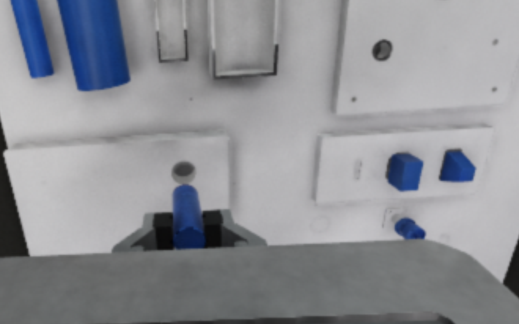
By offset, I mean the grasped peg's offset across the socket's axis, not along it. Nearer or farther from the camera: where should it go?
nearer
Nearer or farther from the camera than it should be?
farther
